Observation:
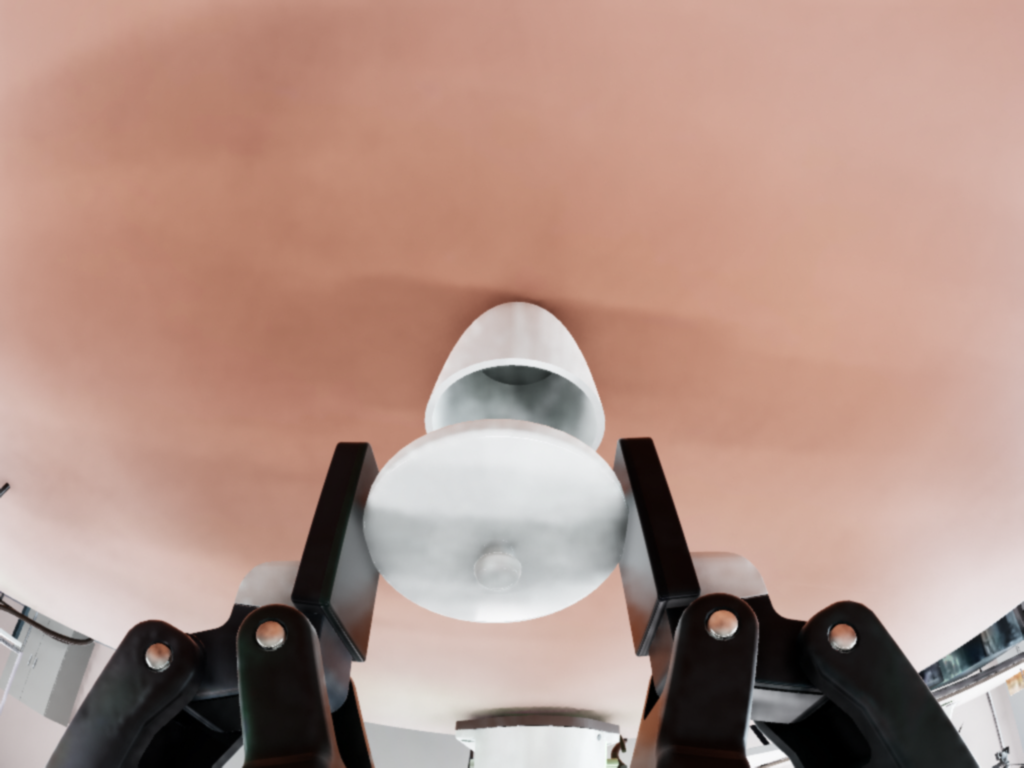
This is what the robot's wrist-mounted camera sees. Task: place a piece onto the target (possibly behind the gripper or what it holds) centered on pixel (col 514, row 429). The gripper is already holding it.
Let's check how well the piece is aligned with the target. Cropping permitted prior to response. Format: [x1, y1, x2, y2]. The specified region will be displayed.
[270, 230, 730, 690]
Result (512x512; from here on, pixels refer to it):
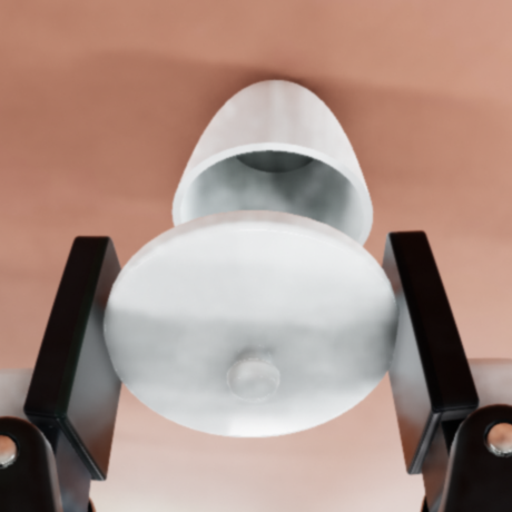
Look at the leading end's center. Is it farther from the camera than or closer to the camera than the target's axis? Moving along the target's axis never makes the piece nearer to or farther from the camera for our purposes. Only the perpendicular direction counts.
Closer
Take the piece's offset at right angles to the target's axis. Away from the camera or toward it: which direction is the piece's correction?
Away from the camera.
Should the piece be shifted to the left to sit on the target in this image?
No
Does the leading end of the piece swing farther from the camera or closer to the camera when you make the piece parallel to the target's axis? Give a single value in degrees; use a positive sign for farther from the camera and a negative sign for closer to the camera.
-14
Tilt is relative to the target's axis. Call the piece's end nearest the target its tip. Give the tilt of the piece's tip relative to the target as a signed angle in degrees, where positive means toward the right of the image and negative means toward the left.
-4°
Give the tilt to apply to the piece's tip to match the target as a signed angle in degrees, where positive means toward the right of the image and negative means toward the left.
+4°
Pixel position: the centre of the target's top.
(272, 222)
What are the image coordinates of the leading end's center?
(252, 333)
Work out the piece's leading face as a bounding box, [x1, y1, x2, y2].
[107, 208, 395, 421]
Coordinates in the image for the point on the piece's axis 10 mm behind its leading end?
(253, 374)
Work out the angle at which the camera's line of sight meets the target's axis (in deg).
46°
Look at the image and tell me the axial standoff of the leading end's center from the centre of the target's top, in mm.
29 mm
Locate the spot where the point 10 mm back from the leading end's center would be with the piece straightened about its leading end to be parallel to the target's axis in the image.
(249, 383)
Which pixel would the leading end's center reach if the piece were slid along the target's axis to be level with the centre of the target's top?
(259, 214)
